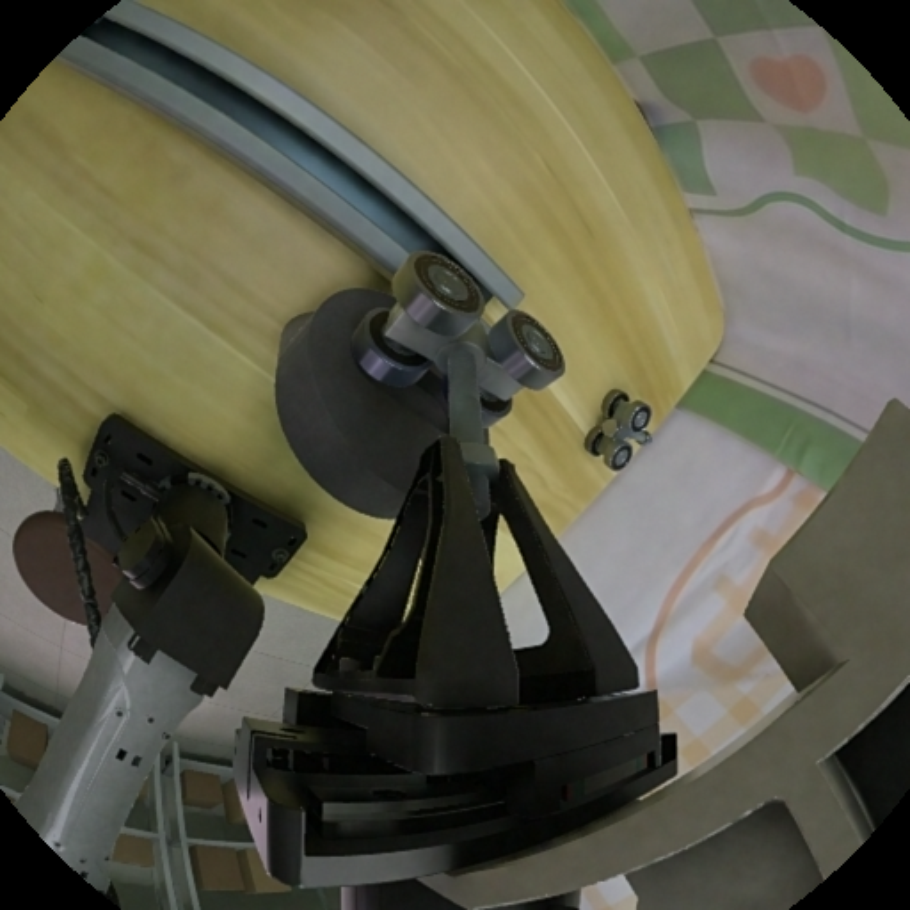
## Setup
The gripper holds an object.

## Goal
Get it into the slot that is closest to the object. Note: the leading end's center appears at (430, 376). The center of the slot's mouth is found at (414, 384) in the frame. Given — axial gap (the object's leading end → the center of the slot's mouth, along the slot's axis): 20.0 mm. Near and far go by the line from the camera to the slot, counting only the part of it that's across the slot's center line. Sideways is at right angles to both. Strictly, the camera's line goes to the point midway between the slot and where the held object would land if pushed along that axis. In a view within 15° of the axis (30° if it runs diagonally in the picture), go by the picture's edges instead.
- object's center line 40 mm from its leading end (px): (486, 322)
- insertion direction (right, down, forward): [-0.74, 0.37, 0.57]
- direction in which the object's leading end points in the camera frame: [-0.59, 0.42, 0.69]
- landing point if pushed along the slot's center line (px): (401, 396)
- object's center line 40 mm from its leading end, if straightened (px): (499, 331)

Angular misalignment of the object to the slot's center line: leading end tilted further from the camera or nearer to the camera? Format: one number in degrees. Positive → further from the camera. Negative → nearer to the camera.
7

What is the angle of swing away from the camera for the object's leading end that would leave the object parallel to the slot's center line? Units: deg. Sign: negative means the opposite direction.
-7

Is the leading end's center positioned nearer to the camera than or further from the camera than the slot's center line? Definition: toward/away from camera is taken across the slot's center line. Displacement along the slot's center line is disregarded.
nearer

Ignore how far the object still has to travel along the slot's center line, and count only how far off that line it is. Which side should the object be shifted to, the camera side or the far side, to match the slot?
The far side, 15.1 mm.

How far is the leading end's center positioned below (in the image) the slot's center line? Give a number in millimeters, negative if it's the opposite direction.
1.5

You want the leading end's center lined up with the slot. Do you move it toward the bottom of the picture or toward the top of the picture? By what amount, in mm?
up, 1.5 mm
